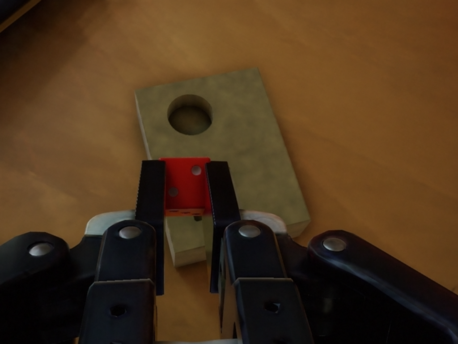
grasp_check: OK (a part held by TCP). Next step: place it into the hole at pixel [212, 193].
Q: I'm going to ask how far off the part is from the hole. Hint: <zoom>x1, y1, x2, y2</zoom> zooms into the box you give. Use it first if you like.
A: <zoom>20, 104, 260, 344</zoom>
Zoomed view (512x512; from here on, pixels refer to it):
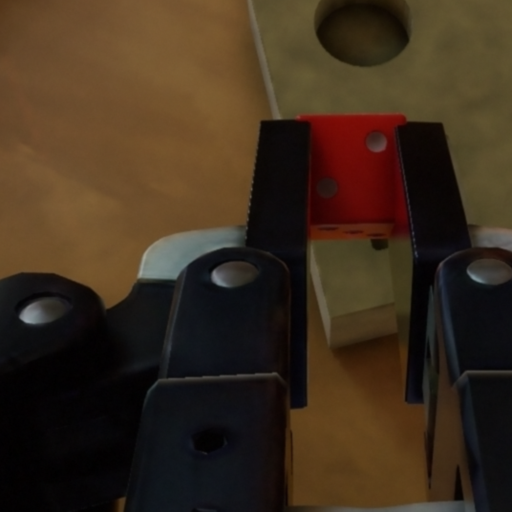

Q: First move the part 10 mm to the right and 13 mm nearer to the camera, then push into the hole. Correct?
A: Not yet. That move goes the wrong way. Tilt the part's tail end 10° further from the camera, pivoting on its leading end. Roll it 13° anticlockwise, as seen from its tail end. Shift the part 10 mm to the right and 13 mm further from the camera. Then slide it straight in.

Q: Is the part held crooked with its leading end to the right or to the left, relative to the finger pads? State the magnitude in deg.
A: 1° right

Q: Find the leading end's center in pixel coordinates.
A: (350, 188)

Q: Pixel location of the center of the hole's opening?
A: (411, 190)

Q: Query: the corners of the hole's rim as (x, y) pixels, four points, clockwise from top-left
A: (347, 154), (447, 132), (476, 227), (373, 251)

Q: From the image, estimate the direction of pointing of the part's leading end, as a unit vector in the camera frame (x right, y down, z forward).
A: [-0.09, 0.23, 0.97]

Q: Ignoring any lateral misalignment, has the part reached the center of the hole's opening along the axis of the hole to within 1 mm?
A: no

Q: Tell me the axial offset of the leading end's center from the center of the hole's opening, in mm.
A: 32

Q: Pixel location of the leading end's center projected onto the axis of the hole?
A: (426, 118)

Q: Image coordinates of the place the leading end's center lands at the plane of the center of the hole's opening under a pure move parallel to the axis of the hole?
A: (346, 252)

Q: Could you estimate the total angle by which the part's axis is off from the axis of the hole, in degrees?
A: 10
